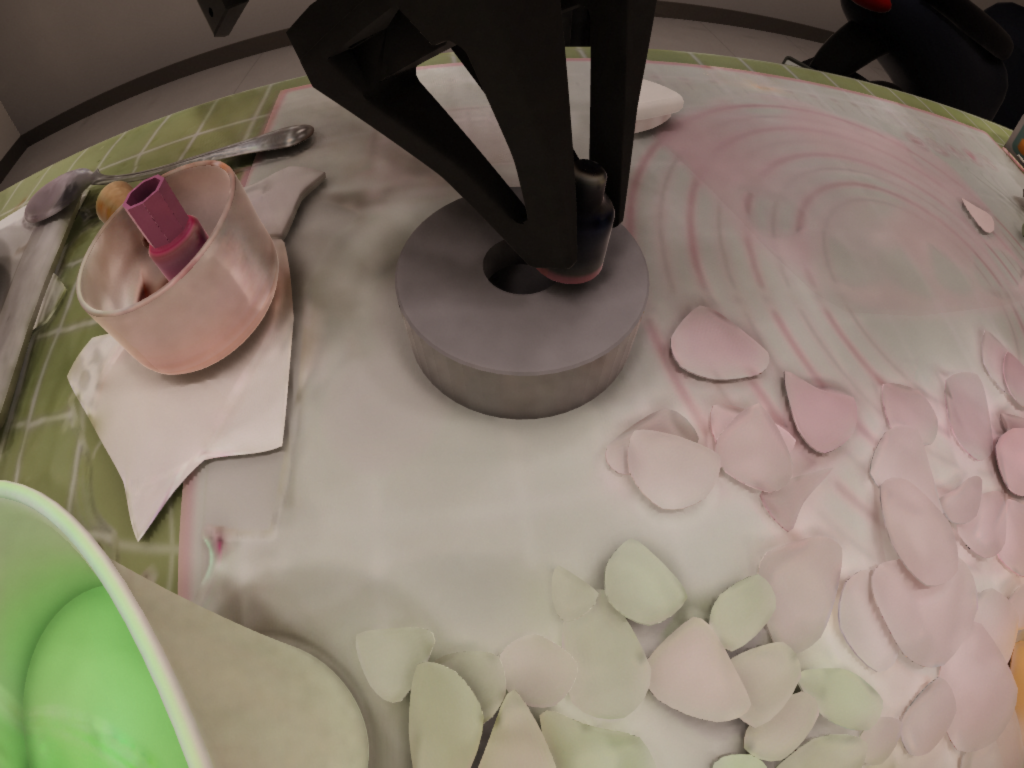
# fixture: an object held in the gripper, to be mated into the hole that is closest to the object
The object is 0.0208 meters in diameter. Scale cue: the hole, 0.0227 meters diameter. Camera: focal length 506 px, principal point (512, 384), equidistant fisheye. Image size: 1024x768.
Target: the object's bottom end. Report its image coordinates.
(566, 256)
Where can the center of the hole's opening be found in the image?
(522, 264)
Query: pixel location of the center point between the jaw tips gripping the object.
(578, 245)
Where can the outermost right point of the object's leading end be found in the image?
(602, 262)
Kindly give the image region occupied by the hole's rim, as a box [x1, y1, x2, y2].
[482, 236, 562, 294]
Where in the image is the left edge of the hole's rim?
(482, 261)
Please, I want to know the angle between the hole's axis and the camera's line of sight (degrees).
43 deg
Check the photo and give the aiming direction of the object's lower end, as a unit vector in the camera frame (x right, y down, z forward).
[-0.09, 0.47, 0.88]
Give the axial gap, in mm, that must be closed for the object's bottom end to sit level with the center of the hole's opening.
4 mm
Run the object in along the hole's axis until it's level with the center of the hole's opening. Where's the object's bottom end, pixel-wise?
(565, 266)
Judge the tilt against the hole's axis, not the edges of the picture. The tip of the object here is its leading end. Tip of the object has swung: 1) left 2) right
1
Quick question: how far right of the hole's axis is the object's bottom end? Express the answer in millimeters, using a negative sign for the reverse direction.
+12
